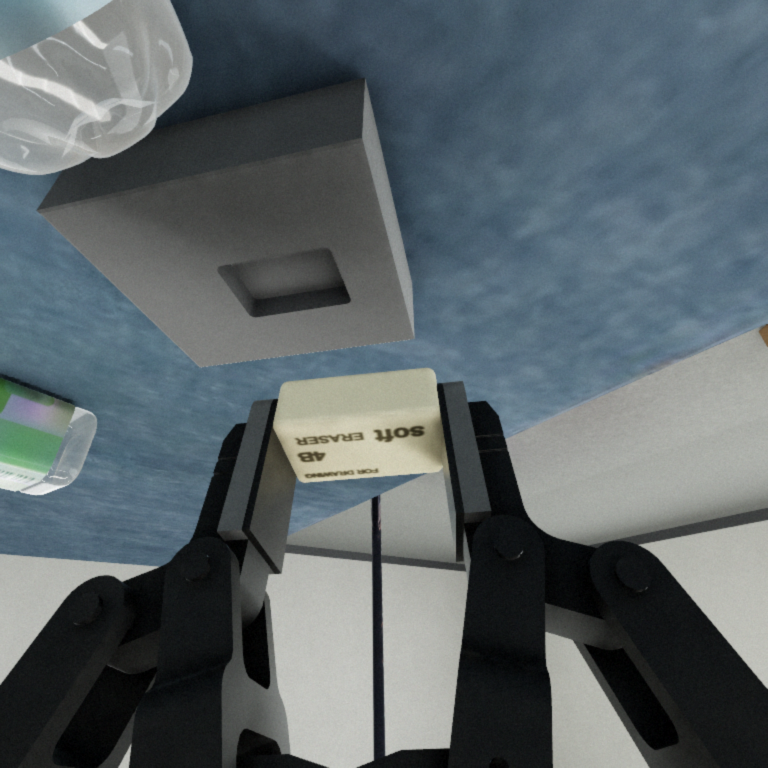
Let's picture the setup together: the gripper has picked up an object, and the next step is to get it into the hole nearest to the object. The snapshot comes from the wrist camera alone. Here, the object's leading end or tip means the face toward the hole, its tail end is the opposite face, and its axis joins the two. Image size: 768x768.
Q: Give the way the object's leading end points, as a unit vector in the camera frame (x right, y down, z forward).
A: [-0.01, -0.71, 0.70]
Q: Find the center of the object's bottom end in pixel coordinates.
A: (363,404)
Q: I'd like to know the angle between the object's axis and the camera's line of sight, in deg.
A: 48°
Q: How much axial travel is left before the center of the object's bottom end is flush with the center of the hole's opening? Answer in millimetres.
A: 54.6 mm
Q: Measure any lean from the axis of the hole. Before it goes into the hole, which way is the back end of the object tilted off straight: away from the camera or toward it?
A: The back end is tilted 13° toward the camera.
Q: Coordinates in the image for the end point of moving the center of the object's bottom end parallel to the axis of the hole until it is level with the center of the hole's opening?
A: (368,265)
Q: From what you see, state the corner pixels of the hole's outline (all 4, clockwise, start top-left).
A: (214,267), (329,246), (352,302), (251,318)
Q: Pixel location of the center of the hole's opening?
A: (286,285)
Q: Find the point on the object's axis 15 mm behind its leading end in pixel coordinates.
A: (362,449)
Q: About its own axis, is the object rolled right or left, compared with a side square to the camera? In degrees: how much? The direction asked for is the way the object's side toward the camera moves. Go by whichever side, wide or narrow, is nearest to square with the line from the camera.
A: Left, 10°
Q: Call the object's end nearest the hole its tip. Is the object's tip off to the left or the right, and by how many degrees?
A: The right, 2°
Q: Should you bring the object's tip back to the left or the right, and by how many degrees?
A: The left, 2°
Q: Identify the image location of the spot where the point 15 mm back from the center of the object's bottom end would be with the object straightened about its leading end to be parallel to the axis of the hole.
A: (362,455)
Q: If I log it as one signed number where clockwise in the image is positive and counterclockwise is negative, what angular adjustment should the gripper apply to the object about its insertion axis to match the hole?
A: -5°
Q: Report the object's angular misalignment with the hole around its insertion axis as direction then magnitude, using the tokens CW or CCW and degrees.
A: CW 5
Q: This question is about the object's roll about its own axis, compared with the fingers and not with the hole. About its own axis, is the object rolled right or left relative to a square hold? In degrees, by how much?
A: 0°
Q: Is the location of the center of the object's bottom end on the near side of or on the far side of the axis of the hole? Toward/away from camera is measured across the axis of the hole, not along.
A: Near side
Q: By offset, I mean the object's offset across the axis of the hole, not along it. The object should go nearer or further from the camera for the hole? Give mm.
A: Further, 15.3 mm.
